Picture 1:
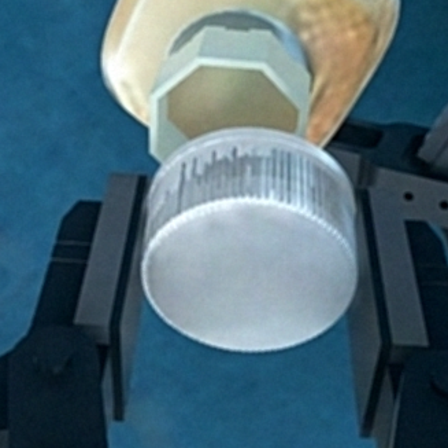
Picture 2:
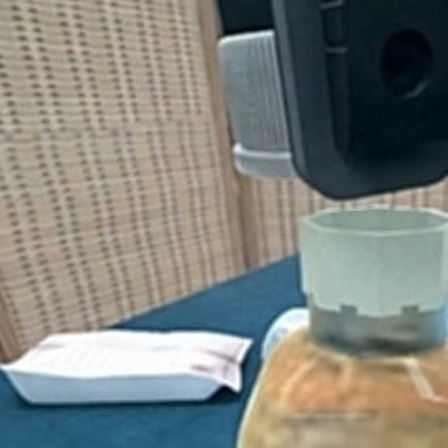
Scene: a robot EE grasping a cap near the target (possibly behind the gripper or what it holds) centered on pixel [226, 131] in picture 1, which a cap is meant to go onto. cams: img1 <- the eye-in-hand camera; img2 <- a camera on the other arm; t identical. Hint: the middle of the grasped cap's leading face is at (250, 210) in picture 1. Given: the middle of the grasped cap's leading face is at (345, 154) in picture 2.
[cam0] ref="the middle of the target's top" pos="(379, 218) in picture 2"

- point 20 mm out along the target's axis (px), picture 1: (213, 191)
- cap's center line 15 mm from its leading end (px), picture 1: (248, 270)
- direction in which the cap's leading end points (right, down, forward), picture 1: [0.07, -0.62, 0.78]
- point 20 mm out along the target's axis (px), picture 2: (379, 101)
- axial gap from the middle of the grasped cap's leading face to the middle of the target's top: 12.0 mm
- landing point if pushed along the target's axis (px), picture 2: (347, 226)
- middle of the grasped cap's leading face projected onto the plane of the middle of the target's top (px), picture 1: (255, 174)
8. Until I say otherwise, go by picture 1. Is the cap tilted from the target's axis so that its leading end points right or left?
left
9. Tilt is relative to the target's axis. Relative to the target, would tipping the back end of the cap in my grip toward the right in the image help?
No
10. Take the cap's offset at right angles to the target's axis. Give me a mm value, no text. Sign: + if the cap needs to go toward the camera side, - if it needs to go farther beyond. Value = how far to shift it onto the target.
8.1
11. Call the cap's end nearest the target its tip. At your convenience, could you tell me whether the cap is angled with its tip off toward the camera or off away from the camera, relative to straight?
Toward
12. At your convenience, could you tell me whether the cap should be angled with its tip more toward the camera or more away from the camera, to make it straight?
Away
